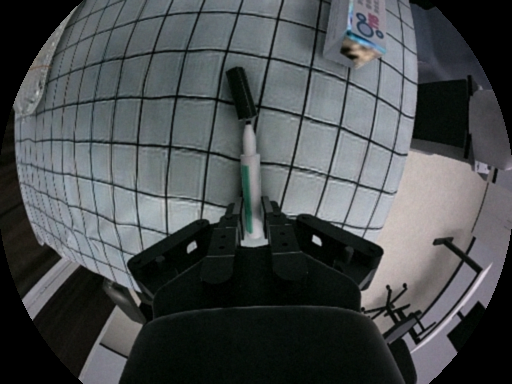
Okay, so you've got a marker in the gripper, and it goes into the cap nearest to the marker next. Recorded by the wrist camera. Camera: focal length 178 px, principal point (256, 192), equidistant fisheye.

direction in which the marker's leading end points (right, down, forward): [-0.05, -0.94, -0.34]
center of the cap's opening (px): (248, 118)
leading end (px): (248, 120)
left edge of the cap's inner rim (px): (241, 119)

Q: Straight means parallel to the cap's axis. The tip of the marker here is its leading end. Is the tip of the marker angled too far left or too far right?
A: Too far right
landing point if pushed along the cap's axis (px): (247, 118)
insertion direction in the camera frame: [-0.25, -0.91, -0.32]
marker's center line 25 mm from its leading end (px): (249, 152)
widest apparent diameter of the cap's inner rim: 13 px
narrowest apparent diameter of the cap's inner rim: 1 px

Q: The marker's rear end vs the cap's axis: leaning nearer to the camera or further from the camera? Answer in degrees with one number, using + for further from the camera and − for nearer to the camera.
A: 1
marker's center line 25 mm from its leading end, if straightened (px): (256, 151)
